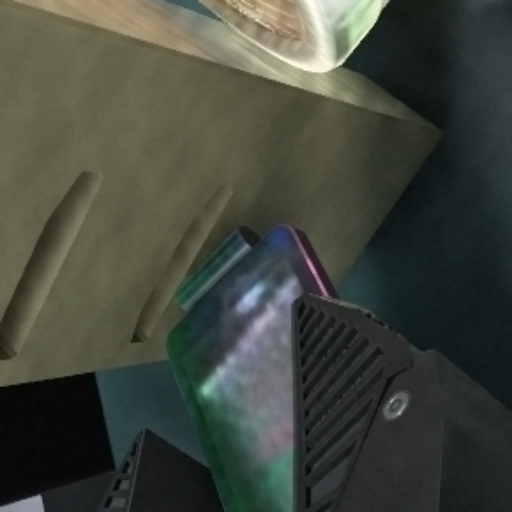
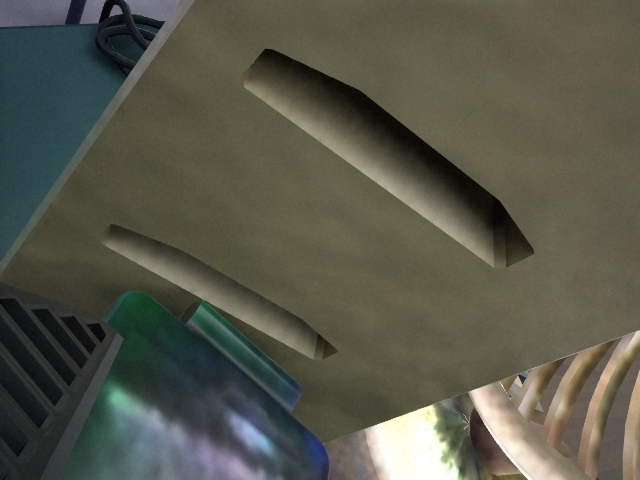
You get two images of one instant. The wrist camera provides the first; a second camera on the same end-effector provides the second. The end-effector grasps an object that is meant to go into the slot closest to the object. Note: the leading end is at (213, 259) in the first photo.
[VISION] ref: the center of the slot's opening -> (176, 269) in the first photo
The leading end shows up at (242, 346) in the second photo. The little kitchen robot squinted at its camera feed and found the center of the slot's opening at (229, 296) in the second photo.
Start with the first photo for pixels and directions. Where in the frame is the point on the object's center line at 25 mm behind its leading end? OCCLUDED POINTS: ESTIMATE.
(245, 333)

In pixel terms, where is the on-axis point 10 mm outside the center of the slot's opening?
(200, 292)

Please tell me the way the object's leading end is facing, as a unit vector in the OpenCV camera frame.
[-0.30, -0.80, 0.52]

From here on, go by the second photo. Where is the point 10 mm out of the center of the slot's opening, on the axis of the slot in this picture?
(215, 341)

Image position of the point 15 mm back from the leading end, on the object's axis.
(223, 399)

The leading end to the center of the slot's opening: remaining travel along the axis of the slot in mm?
6 mm

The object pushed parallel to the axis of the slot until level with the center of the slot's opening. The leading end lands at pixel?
(249, 321)

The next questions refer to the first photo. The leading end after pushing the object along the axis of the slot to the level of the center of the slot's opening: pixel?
(199, 246)

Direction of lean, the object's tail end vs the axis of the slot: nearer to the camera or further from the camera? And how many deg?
12 degrees nearer

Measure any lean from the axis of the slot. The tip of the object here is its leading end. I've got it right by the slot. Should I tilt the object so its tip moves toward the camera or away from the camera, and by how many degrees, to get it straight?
Tip toward the camera, 12°

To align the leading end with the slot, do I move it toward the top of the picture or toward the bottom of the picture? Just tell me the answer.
Down

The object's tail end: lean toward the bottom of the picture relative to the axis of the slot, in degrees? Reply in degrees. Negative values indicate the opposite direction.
+19

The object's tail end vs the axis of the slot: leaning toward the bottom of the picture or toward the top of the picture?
Down
